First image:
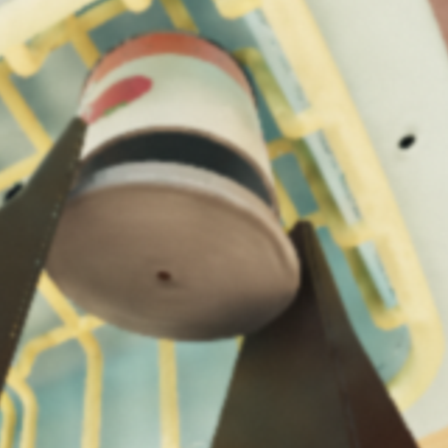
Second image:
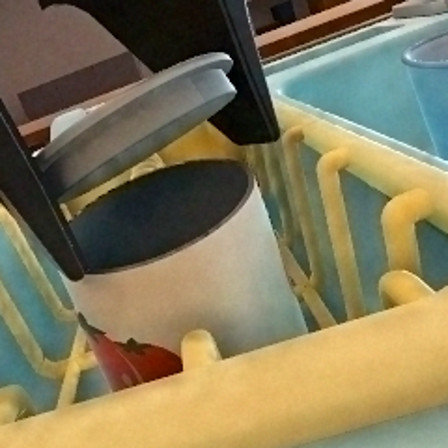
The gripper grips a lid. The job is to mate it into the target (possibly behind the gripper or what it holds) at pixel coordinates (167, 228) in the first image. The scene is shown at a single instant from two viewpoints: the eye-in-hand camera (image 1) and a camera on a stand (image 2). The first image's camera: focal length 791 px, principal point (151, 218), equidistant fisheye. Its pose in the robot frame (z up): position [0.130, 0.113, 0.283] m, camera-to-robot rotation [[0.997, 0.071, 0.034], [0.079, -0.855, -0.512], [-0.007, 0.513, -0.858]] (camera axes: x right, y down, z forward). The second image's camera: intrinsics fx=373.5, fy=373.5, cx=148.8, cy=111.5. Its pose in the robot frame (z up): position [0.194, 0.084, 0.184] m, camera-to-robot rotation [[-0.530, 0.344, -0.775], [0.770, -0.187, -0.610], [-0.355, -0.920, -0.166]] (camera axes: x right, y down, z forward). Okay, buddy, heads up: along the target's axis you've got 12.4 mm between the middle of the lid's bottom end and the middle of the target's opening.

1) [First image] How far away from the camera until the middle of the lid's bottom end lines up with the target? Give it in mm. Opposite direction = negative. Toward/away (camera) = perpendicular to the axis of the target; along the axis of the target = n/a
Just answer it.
+4.8

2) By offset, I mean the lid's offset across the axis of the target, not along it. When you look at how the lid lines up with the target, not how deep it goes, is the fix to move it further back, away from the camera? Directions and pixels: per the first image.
Yes

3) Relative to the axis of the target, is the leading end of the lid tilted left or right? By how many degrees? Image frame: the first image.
right, 10°

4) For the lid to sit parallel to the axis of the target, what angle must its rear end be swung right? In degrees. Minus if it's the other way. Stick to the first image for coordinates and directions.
+10

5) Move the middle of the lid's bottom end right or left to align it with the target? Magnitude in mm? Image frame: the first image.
left, 0.8 mm

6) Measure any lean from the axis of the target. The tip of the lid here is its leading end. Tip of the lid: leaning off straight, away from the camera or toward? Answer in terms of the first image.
Toward
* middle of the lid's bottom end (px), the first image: (172, 241)
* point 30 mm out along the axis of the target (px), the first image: (169, 324)
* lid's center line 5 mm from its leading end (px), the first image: (167, 263)
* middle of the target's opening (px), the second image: (151, 205)
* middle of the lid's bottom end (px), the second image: (148, 150)
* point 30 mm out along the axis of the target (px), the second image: (98, 73)
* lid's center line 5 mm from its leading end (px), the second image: (135, 129)
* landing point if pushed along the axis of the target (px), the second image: (169, 205)
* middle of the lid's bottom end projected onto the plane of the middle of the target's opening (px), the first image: (171, 206)

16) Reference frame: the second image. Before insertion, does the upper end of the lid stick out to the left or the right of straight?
left
